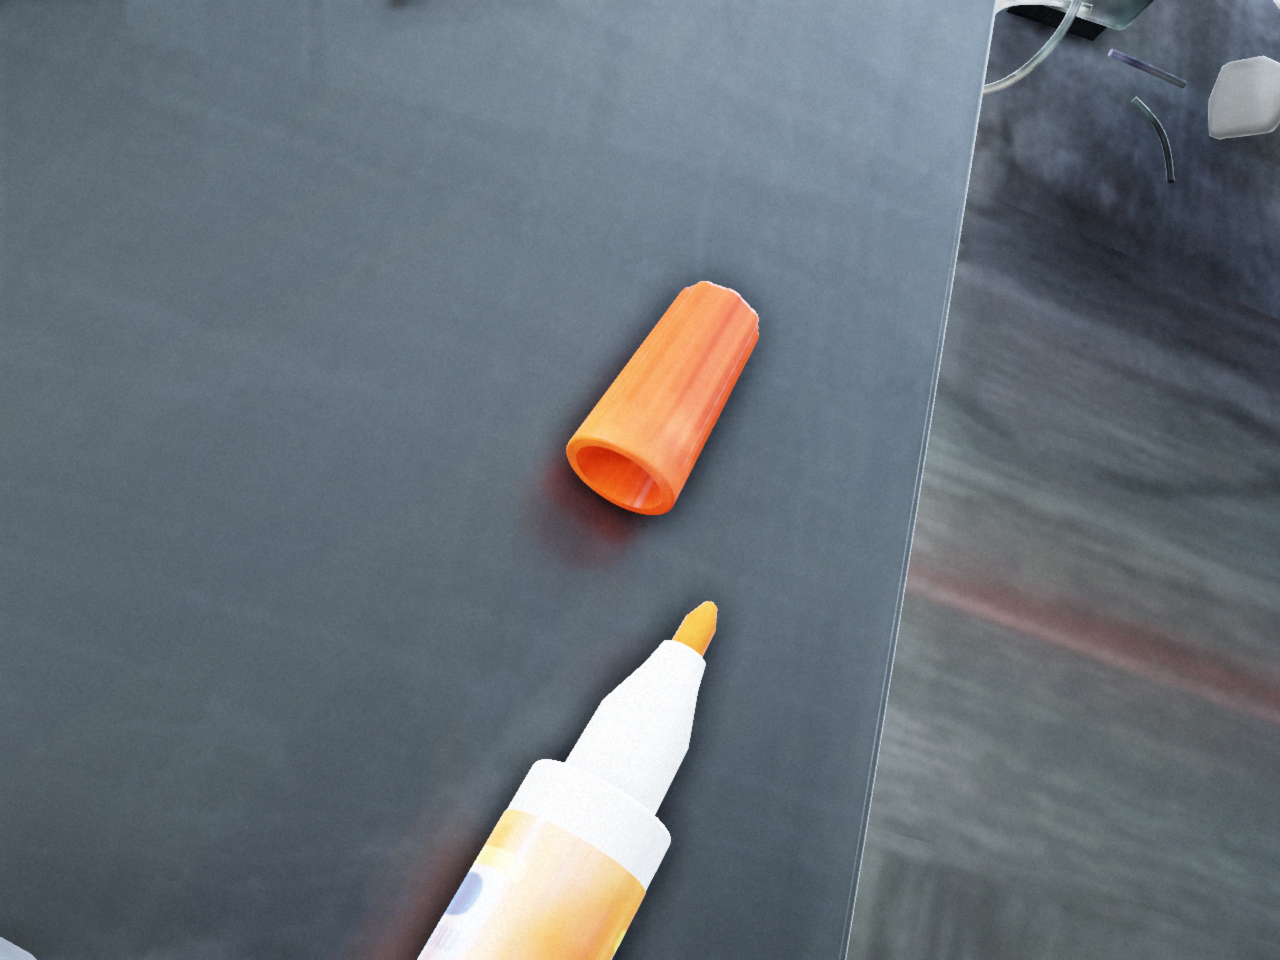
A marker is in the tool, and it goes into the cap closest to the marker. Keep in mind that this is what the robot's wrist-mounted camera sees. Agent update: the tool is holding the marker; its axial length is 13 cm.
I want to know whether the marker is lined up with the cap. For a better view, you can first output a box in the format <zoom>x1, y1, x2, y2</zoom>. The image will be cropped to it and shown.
<zoom>380, 330, 910, 860</zoom>
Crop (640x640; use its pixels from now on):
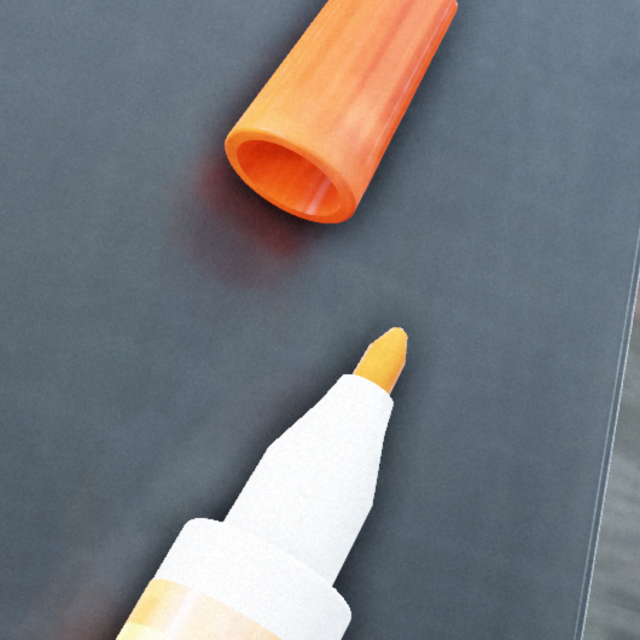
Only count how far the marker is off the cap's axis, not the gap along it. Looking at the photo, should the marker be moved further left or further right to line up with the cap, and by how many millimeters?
Further left, 16 mm
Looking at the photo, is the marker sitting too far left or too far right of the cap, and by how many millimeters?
Too far right, 16 mm
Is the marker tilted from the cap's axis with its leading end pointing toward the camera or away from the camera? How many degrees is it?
Away, 1°
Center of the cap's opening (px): (288, 178)
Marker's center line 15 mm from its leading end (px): (325, 467)
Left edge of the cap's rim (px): (237, 149)
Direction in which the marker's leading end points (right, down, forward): [0.47, -0.76, 0.45]
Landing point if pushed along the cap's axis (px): (444, 250)
